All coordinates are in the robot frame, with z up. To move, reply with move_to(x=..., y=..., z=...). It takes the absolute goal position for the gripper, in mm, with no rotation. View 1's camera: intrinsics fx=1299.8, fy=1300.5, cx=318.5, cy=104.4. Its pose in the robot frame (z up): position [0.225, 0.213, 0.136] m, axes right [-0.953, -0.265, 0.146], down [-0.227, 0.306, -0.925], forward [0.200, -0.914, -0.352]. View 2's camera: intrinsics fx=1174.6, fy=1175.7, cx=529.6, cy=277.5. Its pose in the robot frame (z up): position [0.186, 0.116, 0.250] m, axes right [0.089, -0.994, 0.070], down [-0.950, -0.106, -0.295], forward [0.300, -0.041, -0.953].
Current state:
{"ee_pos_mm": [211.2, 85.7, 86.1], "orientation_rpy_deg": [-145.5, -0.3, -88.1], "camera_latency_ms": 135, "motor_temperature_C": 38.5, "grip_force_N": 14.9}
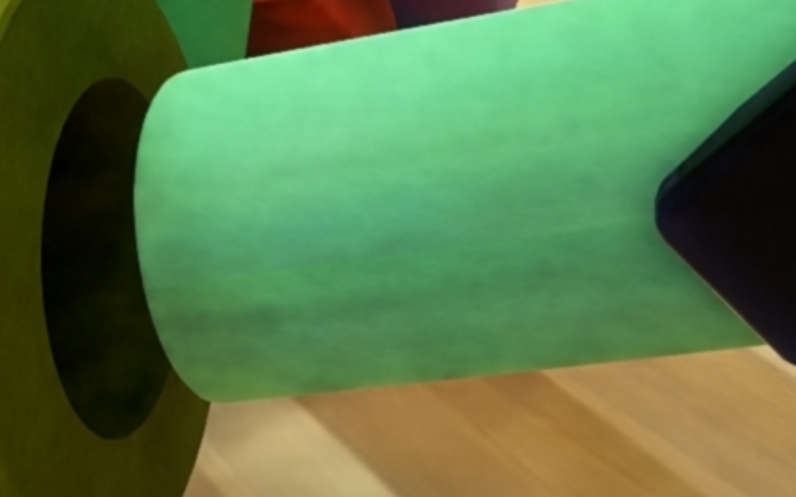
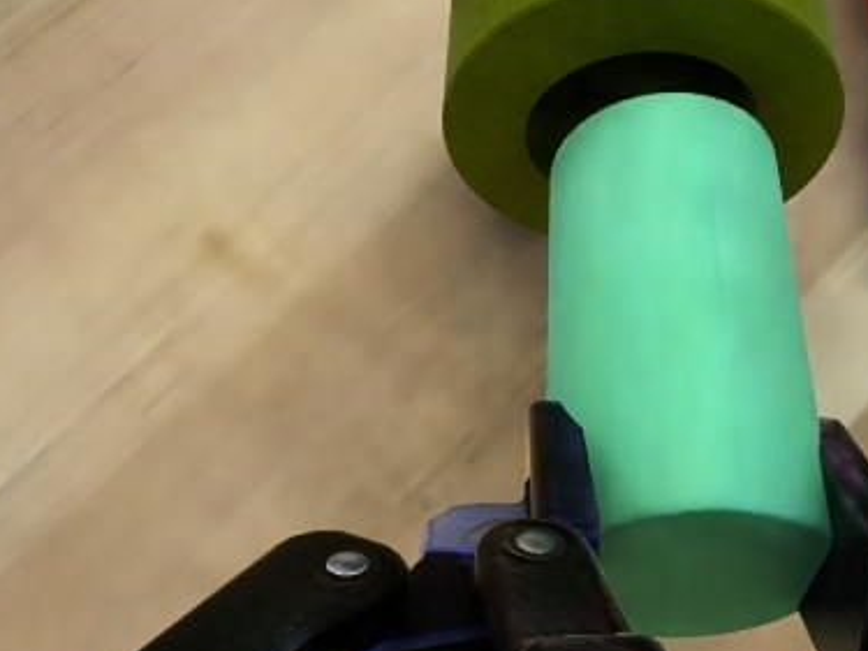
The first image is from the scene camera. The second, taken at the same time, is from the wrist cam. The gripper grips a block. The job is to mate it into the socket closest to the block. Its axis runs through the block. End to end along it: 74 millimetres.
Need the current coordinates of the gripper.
[211.2, 85.7, 86.1]
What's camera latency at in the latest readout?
135 ms
